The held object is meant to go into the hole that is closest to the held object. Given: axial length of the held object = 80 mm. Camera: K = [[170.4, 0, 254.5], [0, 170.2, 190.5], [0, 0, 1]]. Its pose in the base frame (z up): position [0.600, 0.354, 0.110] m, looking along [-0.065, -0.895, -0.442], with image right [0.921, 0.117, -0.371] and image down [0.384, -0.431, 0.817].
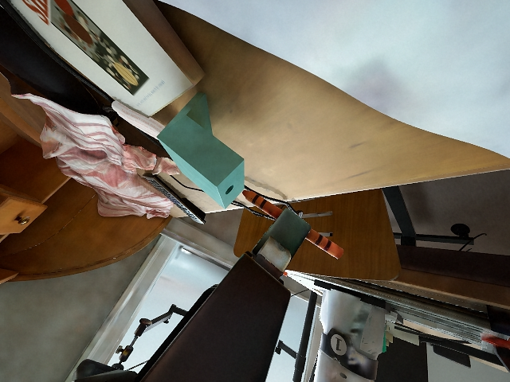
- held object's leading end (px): (242, 191)
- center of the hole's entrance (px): (229, 189)
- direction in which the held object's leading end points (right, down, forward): [-0.83, -0.53, 0.16]
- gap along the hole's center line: 9 mm
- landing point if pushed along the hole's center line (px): (234, 184)
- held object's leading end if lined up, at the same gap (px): (238, 196)
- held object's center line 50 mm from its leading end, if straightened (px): (297, 235)
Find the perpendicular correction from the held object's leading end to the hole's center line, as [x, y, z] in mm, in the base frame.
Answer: [-1.5, -2.1, 4.7]
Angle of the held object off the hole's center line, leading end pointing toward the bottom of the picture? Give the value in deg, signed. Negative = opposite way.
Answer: 6
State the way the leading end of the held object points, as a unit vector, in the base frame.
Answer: [-0.98, -0.01, -0.19]
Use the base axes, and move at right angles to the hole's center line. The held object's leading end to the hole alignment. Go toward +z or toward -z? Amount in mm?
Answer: +z, 5 mm
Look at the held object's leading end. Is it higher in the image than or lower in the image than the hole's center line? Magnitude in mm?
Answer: higher, 5 mm
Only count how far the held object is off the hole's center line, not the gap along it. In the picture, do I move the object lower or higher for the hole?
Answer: Move it lower in the picture.
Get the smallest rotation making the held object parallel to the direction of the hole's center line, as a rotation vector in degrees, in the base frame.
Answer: [0, -6, -1]
